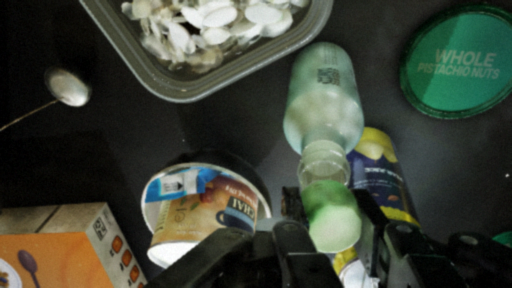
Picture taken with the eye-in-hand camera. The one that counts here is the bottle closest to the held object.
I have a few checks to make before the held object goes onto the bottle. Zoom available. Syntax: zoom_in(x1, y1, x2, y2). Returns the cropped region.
zoom_in(280, 170, 380, 270)
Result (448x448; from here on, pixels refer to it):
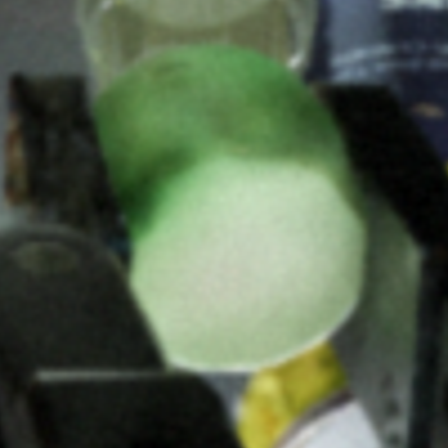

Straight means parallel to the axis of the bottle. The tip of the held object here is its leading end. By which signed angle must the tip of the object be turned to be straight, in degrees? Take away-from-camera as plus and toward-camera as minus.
-8.4°

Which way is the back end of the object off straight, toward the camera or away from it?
Toward the camera, by 8.4°.

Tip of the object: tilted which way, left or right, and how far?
9.5° to the left

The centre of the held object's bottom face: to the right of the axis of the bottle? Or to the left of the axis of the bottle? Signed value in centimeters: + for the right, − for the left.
0.0

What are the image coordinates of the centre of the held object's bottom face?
(200, 156)

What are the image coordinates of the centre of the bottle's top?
(197, 121)

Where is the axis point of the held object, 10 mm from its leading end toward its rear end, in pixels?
(219, 214)

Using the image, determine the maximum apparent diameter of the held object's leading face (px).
257

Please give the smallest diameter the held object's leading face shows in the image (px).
216

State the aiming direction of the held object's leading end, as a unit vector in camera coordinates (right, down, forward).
[-0.01, -0.39, 0.92]

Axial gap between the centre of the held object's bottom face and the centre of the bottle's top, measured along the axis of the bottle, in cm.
0.5 cm

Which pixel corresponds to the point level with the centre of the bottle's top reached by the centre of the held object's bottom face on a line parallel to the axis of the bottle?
(199, 121)

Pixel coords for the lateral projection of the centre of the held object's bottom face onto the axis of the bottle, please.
(198, 155)

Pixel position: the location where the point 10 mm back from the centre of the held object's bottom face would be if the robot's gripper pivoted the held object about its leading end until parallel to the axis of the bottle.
(201, 227)
